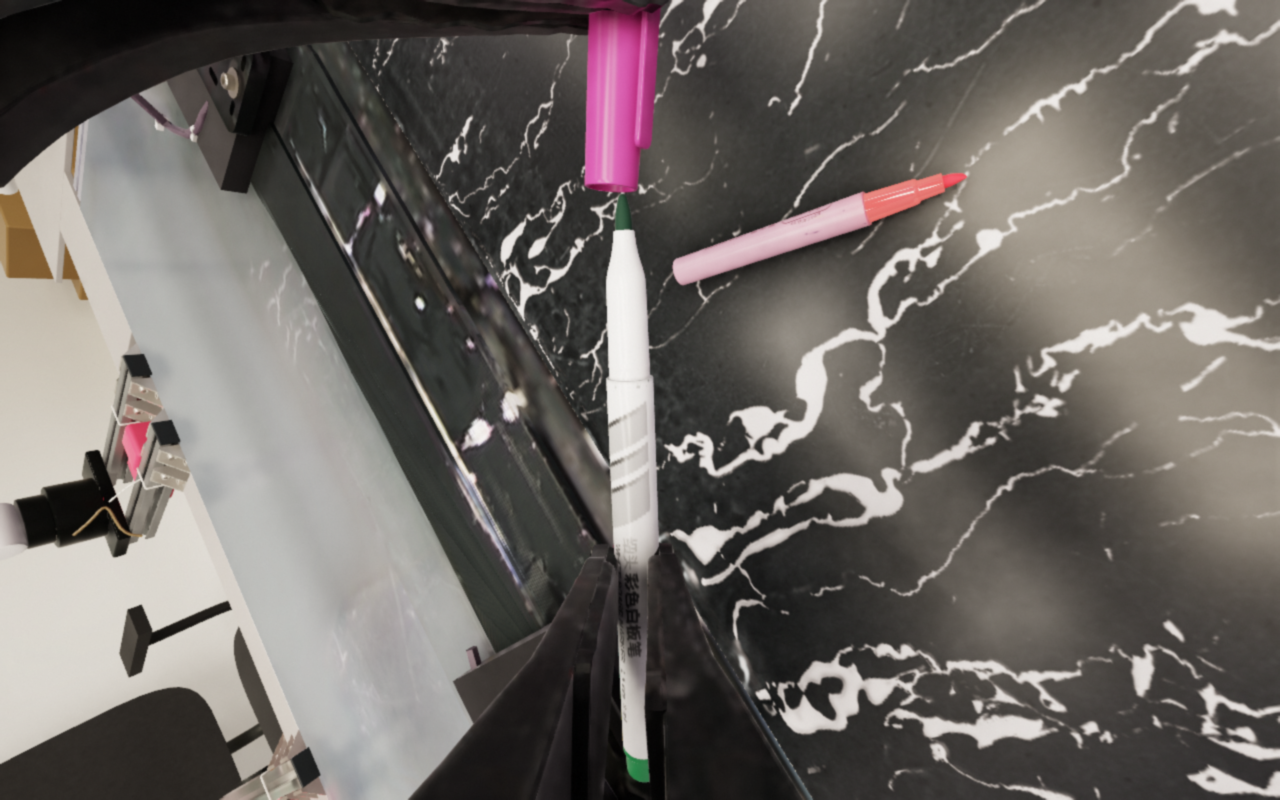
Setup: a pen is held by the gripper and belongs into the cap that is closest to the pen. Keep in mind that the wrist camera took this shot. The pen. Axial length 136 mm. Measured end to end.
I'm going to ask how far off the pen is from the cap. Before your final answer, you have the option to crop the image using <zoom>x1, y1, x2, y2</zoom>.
<zoom>500, 110, 740, 350</zoom>
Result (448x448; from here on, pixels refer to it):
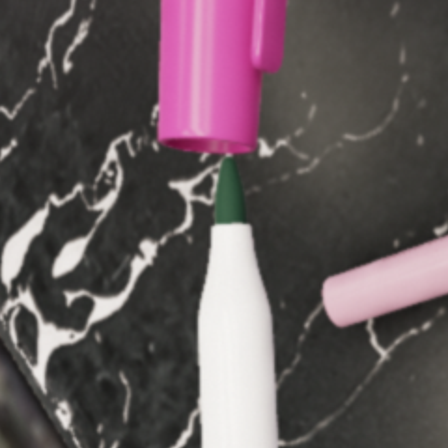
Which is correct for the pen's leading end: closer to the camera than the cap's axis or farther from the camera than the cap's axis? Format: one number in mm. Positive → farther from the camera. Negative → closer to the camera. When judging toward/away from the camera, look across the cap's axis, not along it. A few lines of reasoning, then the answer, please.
Leading end at [228, 156], cap at [207, 146]
Gap along the axis ≈ 1.7 mm
Pushed straight in, it lands at [229, 139]
Its miss has a component of 8.3 px closer to the camera
Scale that way ≈ 1.43 px/mm
Offset = 8.3 / 1.43 = 5.8 mm
So: -5.8
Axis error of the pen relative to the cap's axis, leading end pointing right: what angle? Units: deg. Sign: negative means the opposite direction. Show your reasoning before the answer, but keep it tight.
Leading end at [228, 156]
20 mm back along its center line: [236, 352]
If it were straight, that would be at [218, 352]
The difference has a component of 17.9 px right
At about 9.21 px/mm, that's 17.9 / 9.21 = 1.9 mm
Its tail end leans asin(1.9 / 20) = 5° that way, so its leading end points left
So: -5
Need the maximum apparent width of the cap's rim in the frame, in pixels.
85
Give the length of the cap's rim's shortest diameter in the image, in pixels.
13
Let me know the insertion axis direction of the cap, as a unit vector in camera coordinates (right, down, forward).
[0.06, -0.97, -0.24]
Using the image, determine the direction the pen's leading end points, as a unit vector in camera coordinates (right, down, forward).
[-0.03, -0.97, -0.22]
